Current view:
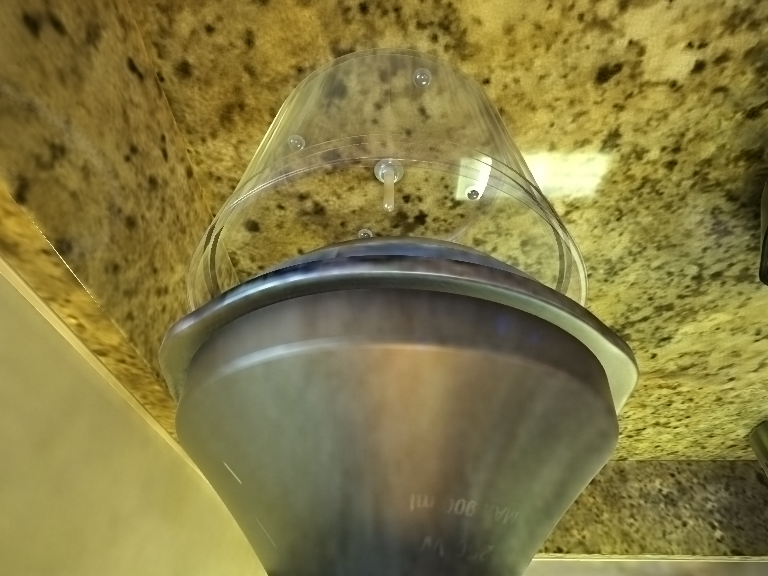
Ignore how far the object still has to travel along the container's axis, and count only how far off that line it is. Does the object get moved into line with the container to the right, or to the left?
left
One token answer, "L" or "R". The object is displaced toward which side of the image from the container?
R
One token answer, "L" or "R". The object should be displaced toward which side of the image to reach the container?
L
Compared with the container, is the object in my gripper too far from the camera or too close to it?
It's too far from the camera.
